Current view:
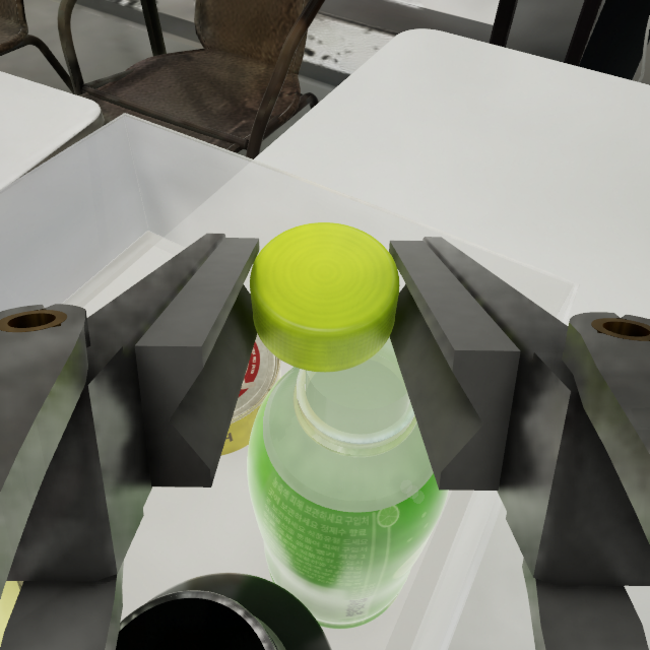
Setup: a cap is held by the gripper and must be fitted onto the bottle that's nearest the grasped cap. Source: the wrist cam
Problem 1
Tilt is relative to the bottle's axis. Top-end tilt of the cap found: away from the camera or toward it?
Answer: The top end is tilted 3.2° toward the camera.
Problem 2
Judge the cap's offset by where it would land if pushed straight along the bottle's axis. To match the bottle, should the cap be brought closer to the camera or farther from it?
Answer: Closer
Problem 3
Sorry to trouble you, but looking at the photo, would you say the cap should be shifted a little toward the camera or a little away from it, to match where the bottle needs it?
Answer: toward
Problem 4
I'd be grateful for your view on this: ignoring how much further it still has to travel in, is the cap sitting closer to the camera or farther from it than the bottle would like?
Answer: farther
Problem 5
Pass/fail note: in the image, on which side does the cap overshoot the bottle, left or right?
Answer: Left
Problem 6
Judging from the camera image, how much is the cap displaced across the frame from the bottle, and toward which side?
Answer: 9.0 mm toward the left
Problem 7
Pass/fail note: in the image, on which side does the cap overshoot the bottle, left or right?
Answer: Left
